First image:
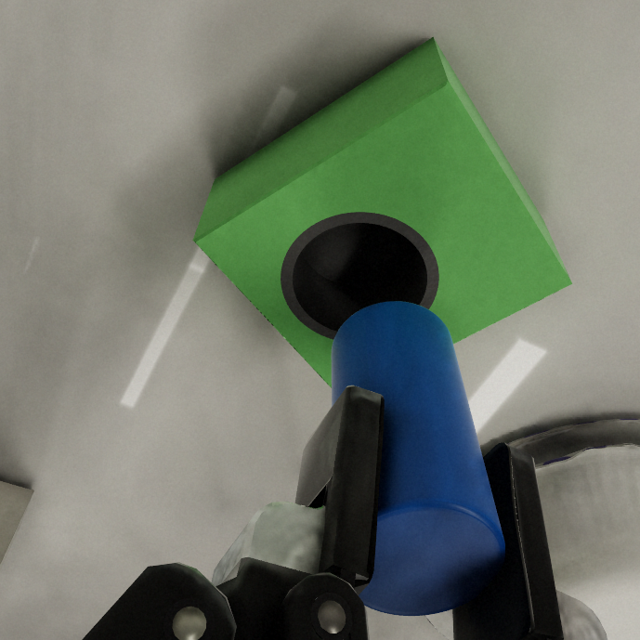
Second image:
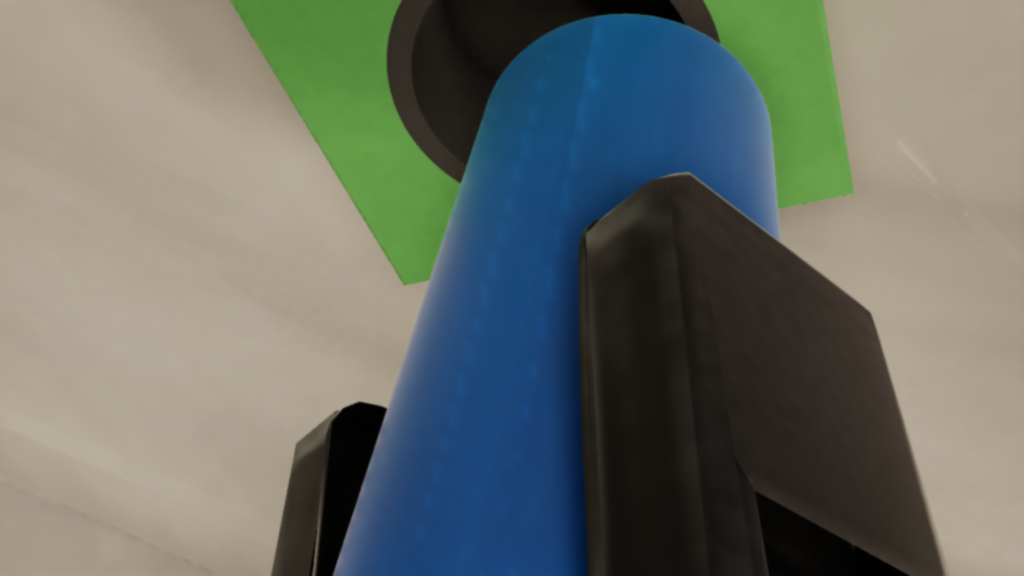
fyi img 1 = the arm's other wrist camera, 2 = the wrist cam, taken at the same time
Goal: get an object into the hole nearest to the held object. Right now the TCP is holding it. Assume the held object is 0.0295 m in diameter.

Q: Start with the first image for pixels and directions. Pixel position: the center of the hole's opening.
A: (360, 281)
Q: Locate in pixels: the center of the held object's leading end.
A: (391, 350)
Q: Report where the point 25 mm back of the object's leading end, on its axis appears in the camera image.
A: (401, 420)
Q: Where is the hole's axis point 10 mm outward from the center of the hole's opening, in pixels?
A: (360, 304)
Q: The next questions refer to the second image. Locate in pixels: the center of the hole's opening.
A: (552, 82)
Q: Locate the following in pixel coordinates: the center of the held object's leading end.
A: (624, 142)
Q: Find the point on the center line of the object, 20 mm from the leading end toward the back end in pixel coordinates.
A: (609, 268)
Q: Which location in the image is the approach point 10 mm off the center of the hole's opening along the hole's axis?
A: (545, 130)
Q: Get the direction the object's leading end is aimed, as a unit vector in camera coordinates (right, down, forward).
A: [0.15, -0.67, 0.73]
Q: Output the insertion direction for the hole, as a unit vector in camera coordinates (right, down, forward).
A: [0.10, -0.70, 0.70]
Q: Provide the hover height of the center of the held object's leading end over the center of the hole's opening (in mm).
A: 19.3 mm
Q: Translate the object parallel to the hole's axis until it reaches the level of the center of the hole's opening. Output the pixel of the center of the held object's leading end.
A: (627, 45)
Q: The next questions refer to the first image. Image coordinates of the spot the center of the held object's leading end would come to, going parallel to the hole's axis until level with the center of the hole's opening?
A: (388, 303)
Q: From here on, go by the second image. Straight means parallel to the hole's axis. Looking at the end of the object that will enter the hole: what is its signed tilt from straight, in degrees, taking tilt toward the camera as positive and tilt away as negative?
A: -2°
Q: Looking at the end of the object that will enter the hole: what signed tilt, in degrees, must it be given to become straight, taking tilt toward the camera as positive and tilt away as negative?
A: 2°
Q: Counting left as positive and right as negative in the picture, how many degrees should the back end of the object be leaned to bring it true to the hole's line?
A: -3°
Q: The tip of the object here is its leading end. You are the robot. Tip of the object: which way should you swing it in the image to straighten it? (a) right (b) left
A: b
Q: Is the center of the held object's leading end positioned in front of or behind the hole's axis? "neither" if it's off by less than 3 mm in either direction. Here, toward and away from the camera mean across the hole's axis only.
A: in front
